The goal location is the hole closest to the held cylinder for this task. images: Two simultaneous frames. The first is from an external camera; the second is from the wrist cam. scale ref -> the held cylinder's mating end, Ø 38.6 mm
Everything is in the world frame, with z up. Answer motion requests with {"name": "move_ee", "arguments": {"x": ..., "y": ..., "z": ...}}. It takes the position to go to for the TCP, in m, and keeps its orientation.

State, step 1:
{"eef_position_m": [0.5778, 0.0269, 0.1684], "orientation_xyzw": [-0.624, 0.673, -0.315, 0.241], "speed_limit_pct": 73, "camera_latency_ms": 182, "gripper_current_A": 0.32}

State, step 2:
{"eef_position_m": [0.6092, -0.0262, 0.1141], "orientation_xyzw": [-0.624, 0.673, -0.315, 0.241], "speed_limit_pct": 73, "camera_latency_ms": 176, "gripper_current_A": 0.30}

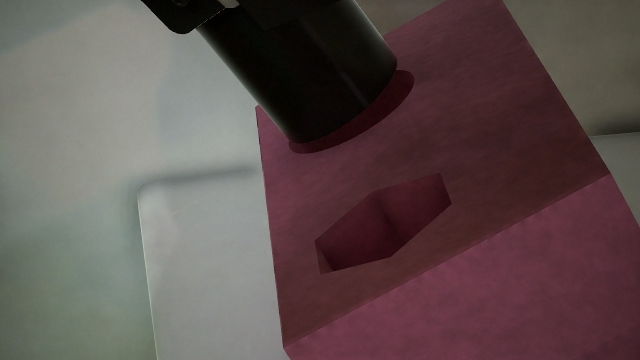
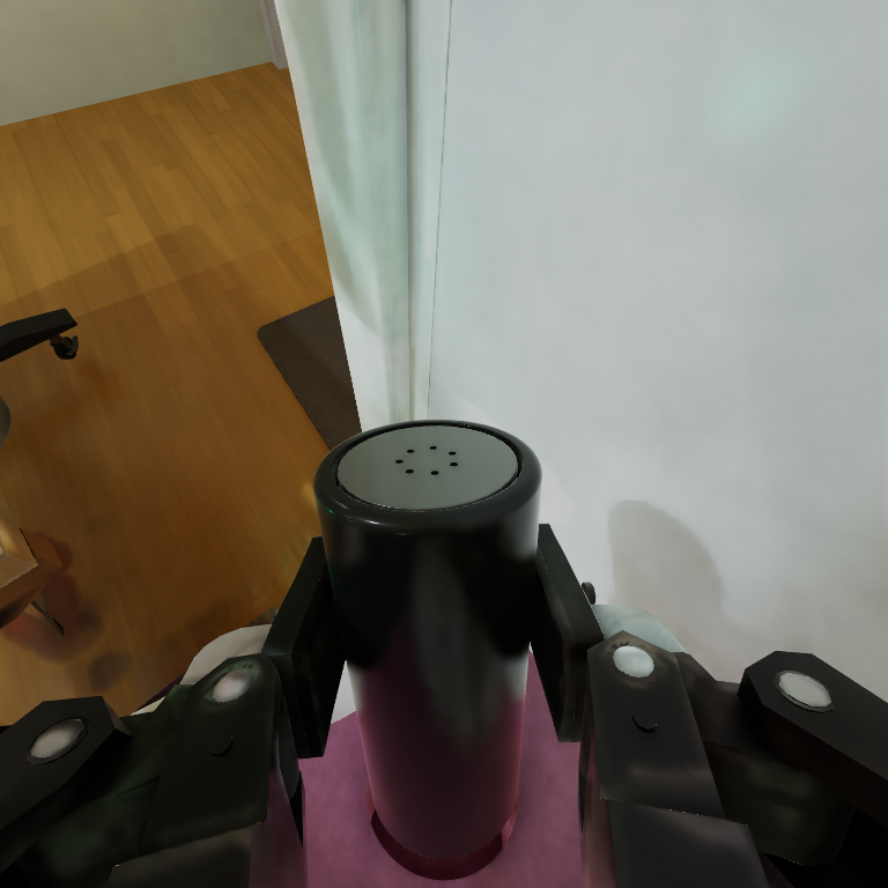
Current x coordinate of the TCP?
0.6092
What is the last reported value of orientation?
[-0.624, 0.673, -0.315, 0.241]
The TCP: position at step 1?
[0.5778, 0.0269, 0.1684]
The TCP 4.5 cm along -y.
{"name": "move_ee", "arguments": {"x": 0.6092, "y": -0.0712, "z": 0.1141}}
